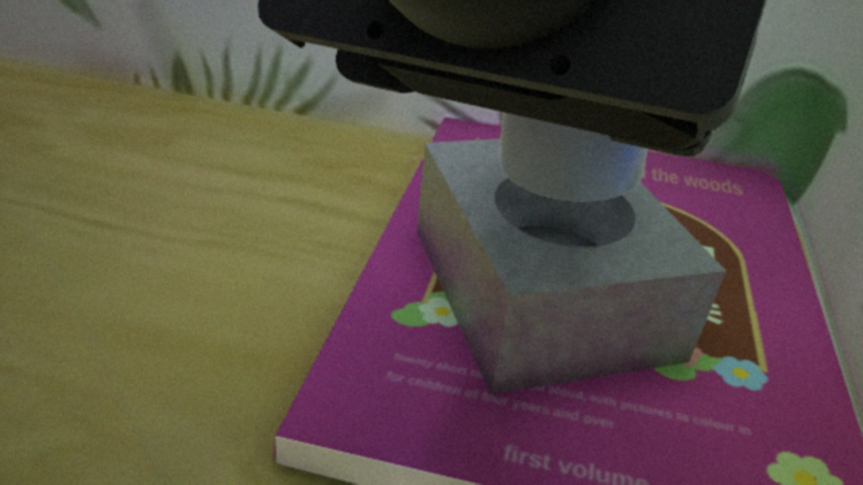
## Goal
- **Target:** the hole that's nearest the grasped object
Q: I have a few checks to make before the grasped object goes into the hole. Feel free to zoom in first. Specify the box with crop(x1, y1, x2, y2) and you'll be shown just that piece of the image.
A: crop(430, 100, 660, 330)
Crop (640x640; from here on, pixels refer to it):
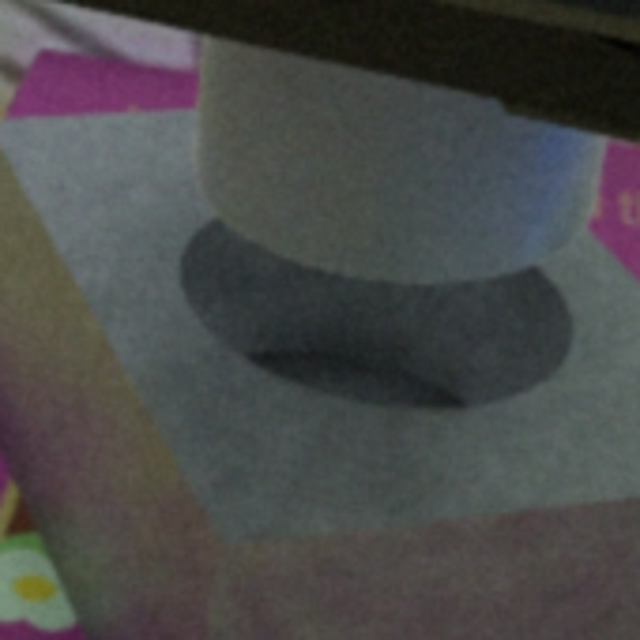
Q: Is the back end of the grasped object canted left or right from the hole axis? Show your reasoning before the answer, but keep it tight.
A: Lower end at (389,184)
10 mm back along its center line: (399,111)
If it were straight, that would be at (406,111)
The difference has a component of 6.2 px left
At about 8.47 px/mm, that's 6.2 / 8.47 = 0.7 mm
Its back end leans asin(0.7 / 10) = 4° that way, so its lower end points right
Final answer: left
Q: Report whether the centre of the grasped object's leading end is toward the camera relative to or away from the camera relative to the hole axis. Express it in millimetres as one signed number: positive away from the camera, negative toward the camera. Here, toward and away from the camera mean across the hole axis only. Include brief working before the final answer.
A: Lower end at (389,184), hole at (375,293)
Gap along the axis ≈ 13.9 mm
Pushed straight in, it lands at (368,279)
Its miss has a component of 12.0 px away from the camera
Scale that way ≈ 4.02 px/mm
Offset = 12.0 / 4.02 = 3.0 mm
Final answer: 3.0
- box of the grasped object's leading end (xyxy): [192, 94, 592, 289]
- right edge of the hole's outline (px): (574,335)
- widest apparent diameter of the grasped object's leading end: 402 px
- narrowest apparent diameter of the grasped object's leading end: 191 px
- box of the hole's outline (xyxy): [180, 195, 573, 408]
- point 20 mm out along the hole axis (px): (407,153)
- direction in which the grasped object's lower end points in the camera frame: [-0.01, 0.81, 0.58]
